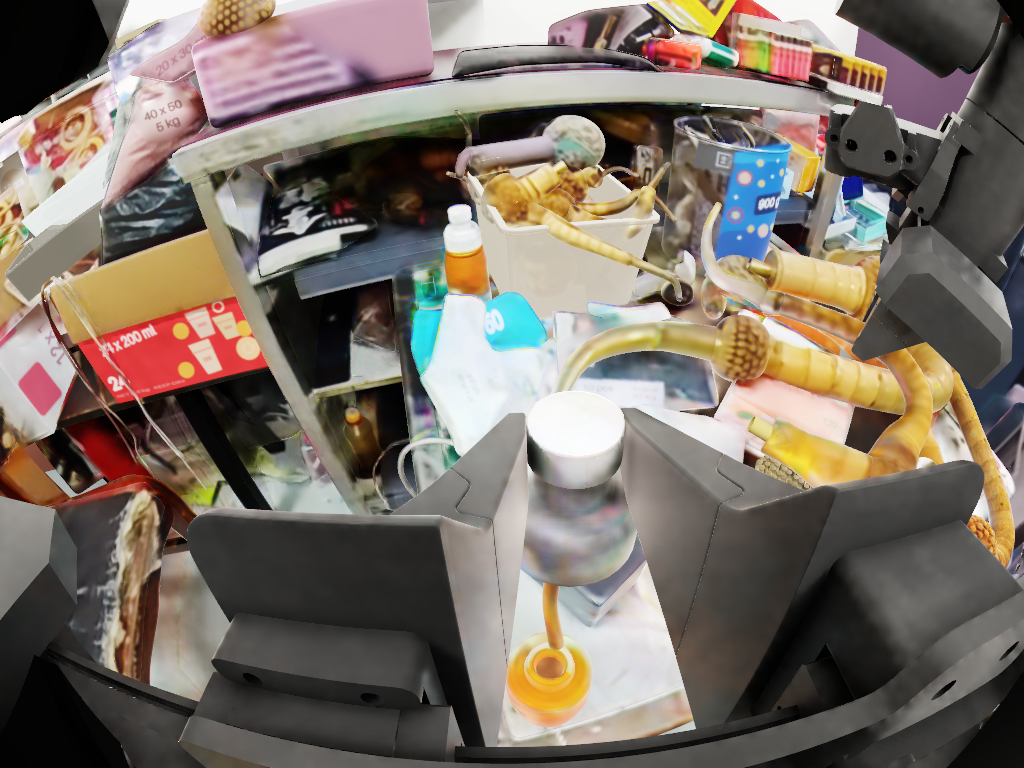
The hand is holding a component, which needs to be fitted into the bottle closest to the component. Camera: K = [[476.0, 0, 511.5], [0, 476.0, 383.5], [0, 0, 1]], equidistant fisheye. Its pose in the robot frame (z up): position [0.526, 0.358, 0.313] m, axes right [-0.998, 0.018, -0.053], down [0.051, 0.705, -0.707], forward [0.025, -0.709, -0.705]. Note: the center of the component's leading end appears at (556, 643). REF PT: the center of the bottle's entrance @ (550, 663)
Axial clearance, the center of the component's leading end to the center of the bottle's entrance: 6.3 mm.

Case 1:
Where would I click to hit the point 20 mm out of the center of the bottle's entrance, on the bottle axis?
(550, 653)

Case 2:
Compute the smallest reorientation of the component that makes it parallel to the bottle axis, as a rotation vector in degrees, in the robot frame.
[-8, 0, 0]

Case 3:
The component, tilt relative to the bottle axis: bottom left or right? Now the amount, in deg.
0 degrees

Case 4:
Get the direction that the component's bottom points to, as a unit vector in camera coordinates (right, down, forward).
[0.05, 0.80, 0.60]

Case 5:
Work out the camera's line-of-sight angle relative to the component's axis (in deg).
22 degrees

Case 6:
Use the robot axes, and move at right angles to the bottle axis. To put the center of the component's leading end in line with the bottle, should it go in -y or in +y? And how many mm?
+y, 7.3 mm

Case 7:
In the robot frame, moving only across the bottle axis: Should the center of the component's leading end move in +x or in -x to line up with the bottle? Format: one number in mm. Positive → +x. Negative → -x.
2.9

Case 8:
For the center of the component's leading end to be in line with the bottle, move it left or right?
Left

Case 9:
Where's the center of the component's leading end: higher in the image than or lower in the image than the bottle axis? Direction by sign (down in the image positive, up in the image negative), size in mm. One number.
-7.4

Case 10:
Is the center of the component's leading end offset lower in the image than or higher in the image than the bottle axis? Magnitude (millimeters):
Higher, 7.4 mm

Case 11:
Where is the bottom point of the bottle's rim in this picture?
(550, 678)

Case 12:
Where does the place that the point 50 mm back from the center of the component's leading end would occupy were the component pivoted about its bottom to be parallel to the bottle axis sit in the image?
(560, 609)

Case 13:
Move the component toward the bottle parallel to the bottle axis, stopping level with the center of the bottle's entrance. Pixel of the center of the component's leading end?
(555, 647)

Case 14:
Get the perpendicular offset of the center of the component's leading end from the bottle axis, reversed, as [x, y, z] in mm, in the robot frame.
[2.9, 7.3, 0.0]

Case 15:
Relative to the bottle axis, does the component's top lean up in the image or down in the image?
Up

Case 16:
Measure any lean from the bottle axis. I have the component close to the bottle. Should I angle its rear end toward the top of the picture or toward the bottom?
Bottom

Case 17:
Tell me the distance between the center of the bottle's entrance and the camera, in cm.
21.8 cm

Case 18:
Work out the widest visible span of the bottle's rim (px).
34 px

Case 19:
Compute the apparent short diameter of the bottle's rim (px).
31 px

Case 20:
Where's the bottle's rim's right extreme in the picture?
(567, 662)
